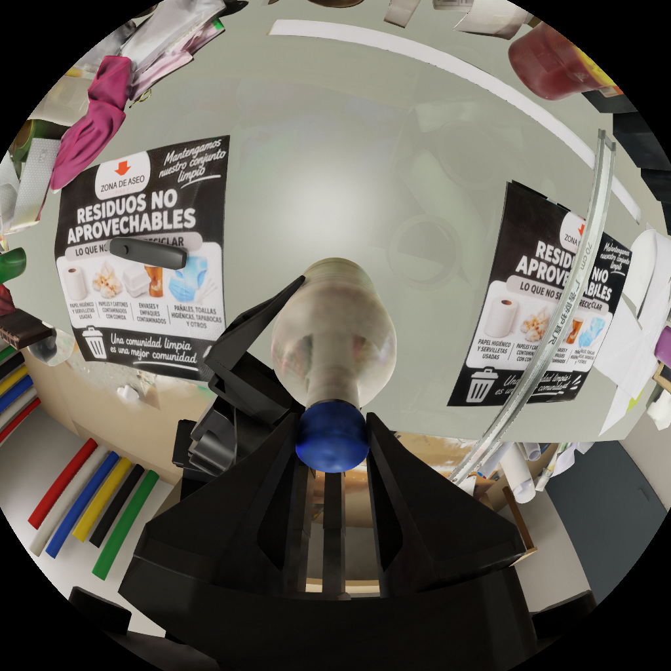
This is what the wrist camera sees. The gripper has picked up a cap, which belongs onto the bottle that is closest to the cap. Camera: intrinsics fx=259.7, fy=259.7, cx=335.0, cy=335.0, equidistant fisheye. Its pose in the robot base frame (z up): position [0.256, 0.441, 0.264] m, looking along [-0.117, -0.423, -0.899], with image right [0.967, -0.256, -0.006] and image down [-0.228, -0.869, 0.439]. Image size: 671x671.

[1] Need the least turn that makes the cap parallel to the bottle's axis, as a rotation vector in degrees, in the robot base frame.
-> [1, -1, 0]
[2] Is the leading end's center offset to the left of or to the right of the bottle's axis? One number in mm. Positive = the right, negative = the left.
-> 0.0
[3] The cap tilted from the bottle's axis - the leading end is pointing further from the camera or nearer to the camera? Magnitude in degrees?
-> further, 1.2°
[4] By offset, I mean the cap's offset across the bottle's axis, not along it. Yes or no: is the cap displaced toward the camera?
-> No
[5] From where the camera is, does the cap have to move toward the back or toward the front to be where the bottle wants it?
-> front
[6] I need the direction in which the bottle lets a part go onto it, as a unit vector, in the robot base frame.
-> [0.00, 0.00, -1.00]
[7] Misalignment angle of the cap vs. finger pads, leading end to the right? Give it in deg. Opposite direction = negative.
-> -0.3
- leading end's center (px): (332,427)
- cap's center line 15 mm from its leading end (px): (332,454)
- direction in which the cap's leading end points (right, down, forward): [-0.01, -0.42, 0.91]
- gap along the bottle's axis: 2.5 mm
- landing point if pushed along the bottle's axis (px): (332,422)
